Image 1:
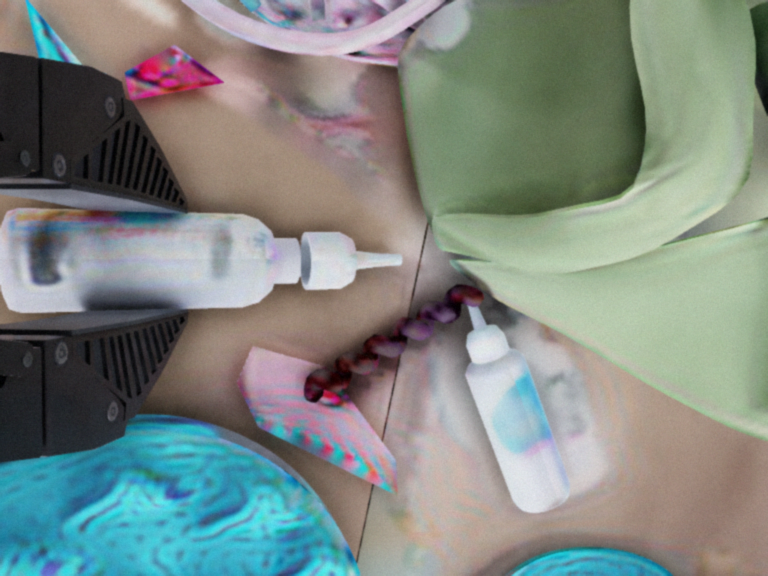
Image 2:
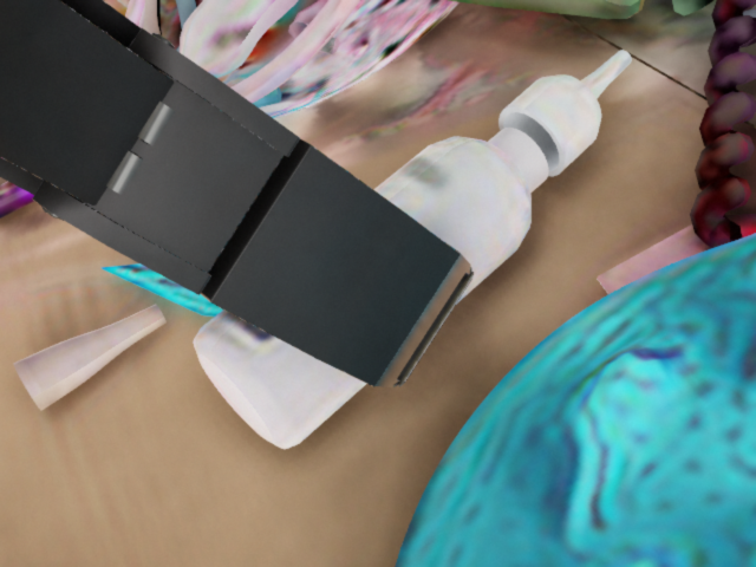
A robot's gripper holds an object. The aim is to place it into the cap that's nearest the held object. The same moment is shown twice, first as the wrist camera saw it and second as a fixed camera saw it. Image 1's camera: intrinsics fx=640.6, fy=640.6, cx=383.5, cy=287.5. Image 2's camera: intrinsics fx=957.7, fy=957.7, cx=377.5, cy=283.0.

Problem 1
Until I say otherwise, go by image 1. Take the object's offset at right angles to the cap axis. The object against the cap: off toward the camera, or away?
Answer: away
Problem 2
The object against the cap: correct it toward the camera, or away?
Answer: toward the camera
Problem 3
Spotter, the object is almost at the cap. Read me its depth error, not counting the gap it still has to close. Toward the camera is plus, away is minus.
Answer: -1.6 mm
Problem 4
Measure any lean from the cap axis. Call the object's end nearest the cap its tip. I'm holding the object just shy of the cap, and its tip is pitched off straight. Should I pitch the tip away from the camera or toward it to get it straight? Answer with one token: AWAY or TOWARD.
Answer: TOWARD
